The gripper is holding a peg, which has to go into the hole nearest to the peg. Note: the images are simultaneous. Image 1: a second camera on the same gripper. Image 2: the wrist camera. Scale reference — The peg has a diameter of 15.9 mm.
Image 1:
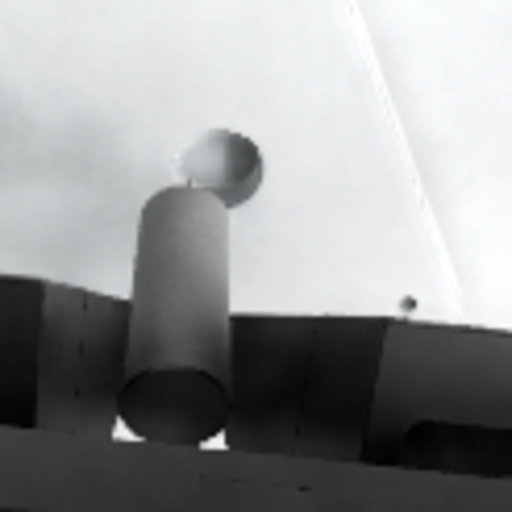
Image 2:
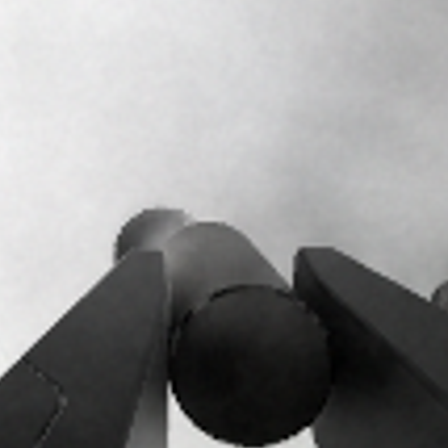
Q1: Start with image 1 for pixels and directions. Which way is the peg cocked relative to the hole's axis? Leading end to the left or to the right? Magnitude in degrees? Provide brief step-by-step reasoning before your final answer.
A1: Leading end at (184, 222)
30 mm back along its center line: (178, 326)
If it were straight, that would be at (182, 326)
The difference has a component of 3.3 px to the left
At about 6.46 px/mm, that's 3.3 / 6.46 = 0.5 mm
Its tail end leans asin(0.5 / 30) = 1° that way, so its leading end points to the right
=> 1° right

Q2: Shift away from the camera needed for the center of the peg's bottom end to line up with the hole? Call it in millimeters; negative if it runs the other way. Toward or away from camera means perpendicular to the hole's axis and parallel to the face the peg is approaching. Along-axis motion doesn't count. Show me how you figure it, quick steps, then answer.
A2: Leading end at (184, 222), hole at (218, 171)
Gap along the axis ≈ 18.5 mm
Pushed straight in, it lands at (185, 170)
Its miss has a component of 1.1 px nearer to the camera
Scale that way ≈ 4.57 px/mm
Offset = 1.1 / 4.57 = 0.2 mm
=> 0.2

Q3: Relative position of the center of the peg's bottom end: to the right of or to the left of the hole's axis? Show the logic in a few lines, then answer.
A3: Leading end at (184, 222), hole at (218, 171)
Gap along the axis ≈ 18.5 mm
Pushed straight in, it lands at (185, 170)
Its miss has a component of 32.7 px to the left
Scale that way ≈ 5.22 px/mm
Offset = 32.7 / 5.22 = 6.3 mm
=> left

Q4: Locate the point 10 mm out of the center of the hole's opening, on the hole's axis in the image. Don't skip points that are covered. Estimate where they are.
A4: (219, 198)

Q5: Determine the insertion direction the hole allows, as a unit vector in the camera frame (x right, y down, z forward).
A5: [0.02, -0.60, 0.80]

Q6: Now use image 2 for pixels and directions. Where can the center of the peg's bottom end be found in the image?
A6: (208, 274)

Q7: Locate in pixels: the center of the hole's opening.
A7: (164, 257)

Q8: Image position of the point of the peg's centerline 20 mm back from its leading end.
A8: (221, 302)

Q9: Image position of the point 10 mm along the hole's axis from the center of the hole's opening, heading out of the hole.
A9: (165, 268)

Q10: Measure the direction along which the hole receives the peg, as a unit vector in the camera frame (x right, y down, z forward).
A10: [0.08, -0.05, 1.00]

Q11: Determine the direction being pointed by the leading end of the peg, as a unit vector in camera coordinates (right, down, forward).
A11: [0.07, -0.05, 1.00]

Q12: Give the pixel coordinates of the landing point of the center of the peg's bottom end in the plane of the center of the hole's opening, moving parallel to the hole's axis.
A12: (201, 254)

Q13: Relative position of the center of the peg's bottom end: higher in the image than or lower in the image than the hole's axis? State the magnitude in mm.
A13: 0.7 mm higher
